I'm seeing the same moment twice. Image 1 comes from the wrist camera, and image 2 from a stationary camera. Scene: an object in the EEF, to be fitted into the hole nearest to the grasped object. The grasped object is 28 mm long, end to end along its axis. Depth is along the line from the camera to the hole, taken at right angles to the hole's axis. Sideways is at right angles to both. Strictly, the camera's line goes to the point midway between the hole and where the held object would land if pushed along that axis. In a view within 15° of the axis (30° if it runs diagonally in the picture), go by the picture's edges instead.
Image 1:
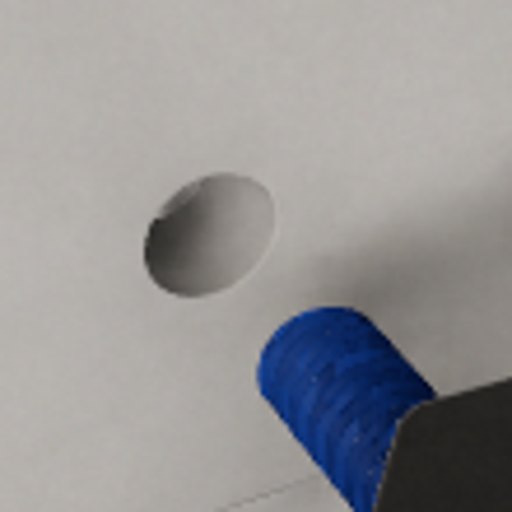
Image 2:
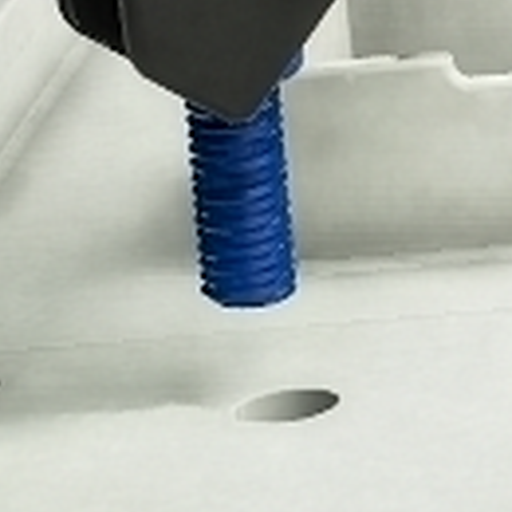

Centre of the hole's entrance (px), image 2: [285, 404]
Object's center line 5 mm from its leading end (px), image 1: [351, 399]
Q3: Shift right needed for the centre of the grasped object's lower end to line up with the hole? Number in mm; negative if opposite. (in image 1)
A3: -0.1
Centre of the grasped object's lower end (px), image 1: [317, 359]
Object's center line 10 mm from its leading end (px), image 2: [239, 182]
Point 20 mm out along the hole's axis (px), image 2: [254, 177]
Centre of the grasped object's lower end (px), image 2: [249, 291]
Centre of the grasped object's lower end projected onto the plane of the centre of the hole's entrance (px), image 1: [253, 283]
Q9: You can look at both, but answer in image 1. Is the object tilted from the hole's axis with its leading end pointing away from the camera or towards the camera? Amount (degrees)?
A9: 7° away
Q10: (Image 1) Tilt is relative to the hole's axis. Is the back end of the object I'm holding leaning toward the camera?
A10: Yes.
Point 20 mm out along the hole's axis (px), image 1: [365, 417]
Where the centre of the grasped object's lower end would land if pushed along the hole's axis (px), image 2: [262, 390]
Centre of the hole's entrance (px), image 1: [212, 237]
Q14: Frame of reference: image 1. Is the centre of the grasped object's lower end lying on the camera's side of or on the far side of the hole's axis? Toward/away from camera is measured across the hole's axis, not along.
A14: Far side
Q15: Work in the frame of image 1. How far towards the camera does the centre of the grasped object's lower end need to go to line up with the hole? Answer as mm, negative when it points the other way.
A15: 5.3
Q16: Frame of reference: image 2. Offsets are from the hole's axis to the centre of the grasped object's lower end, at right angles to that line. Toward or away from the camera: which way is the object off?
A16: Away from the camera
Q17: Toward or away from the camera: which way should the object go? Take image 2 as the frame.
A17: Toward the camera
